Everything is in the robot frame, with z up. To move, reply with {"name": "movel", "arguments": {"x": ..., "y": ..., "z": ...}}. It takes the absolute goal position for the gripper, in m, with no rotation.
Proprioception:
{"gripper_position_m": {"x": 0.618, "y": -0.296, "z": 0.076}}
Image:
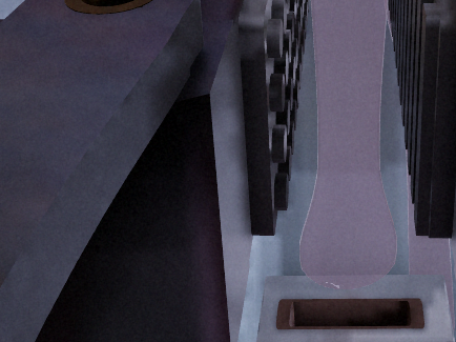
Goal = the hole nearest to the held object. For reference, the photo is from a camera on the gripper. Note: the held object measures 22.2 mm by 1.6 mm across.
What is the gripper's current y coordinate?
-0.296
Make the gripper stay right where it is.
{"name": "movel", "arguments": {"x": 0.618, "y": -0.296, "z": 0.076}}
